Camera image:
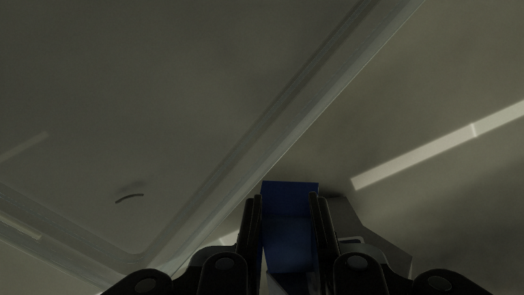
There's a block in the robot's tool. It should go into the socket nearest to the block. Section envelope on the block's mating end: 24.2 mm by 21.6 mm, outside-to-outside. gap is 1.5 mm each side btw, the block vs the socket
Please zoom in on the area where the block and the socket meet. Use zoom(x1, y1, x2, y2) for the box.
zoom(210, 15, 490, 295)
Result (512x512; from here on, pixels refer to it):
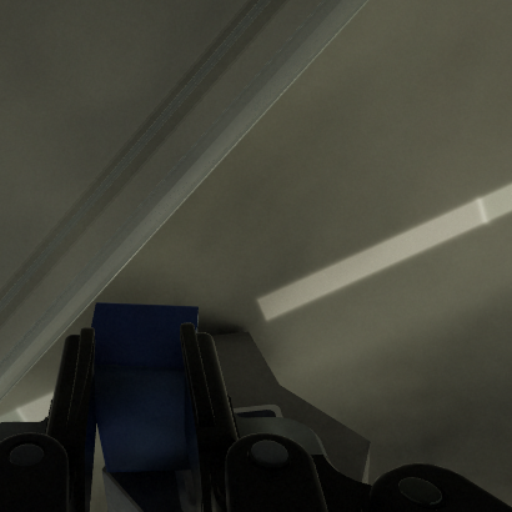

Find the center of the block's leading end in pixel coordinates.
x=152, y=437

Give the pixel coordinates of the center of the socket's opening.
x=234, y=453

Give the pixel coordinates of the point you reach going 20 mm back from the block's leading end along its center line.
x=146, y=364

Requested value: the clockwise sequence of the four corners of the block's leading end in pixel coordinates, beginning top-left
x=113, y=404, x=194, y=403, x=199, y=475, x=104, y=475

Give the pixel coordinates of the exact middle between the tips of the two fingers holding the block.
x=141, y=368

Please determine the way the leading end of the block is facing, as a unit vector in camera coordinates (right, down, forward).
[0.10, 0.92, 0.38]

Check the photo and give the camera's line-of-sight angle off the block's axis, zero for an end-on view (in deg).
49

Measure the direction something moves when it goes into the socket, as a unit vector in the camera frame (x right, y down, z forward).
[0.12, 0.91, 0.39]

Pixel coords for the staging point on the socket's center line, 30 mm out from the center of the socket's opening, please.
x=229, y=339

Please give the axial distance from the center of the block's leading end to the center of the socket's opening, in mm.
2

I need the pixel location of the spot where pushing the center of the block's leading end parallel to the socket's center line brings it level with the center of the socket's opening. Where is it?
x=153, y=445

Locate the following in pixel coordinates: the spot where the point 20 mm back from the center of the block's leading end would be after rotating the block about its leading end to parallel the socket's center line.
x=144, y=365

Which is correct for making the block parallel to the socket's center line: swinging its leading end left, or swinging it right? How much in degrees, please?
1° right

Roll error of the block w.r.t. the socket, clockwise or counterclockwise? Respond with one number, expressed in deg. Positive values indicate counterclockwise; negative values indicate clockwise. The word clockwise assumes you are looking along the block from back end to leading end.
-6

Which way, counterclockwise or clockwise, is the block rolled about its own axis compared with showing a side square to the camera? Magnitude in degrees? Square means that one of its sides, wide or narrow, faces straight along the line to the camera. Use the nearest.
4° clockwise

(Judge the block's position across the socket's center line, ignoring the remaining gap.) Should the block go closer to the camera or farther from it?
Closer

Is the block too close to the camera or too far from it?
Too far

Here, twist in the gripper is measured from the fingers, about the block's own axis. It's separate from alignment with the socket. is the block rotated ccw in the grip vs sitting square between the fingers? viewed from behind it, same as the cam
no

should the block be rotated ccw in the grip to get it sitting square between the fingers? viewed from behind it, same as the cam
yes

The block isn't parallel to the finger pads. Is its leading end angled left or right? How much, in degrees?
3° right
